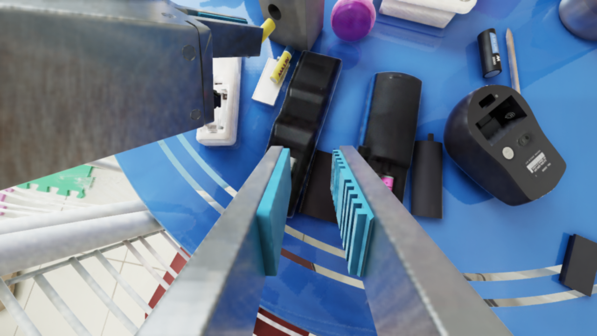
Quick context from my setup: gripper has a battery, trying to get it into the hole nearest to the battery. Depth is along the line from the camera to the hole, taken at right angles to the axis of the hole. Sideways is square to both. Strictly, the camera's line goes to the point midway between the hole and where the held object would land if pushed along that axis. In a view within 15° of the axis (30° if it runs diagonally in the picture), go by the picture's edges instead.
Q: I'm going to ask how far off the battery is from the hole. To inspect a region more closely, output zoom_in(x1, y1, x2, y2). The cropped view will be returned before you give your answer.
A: zoom_in(210, 0, 310, 100)
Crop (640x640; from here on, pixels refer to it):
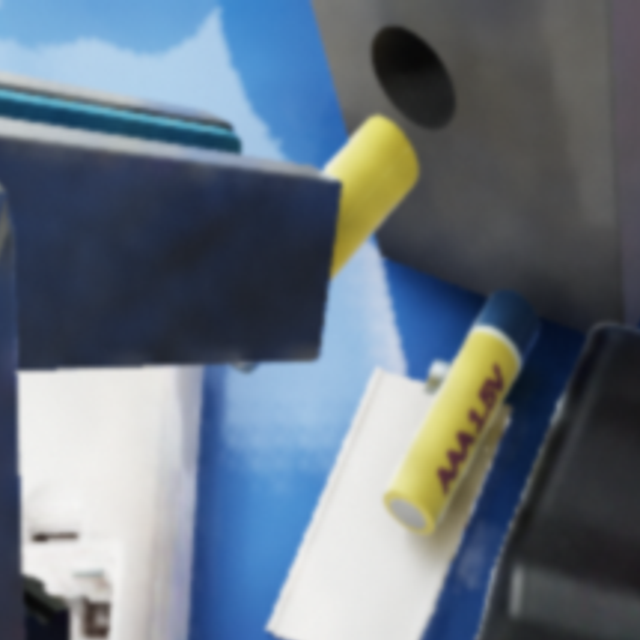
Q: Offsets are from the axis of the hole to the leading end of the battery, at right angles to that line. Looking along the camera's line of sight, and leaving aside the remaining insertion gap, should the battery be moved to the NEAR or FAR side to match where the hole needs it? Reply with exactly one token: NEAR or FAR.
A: NEAR
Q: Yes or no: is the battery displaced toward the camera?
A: No
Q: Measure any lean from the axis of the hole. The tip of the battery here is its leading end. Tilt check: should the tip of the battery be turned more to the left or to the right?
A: left
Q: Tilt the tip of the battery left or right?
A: Left
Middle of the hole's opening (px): (413, 79)
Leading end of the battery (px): (393, 150)
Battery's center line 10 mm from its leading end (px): (355, 193)
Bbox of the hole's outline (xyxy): [371, 26, 455, 129]
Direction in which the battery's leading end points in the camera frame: [0.57, -0.81, 0.16]
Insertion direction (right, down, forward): [0.46, -0.88, 0.13]
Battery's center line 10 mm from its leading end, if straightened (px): (363, 199)
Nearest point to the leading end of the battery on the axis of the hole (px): (386, 124)
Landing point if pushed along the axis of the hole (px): (420, 107)
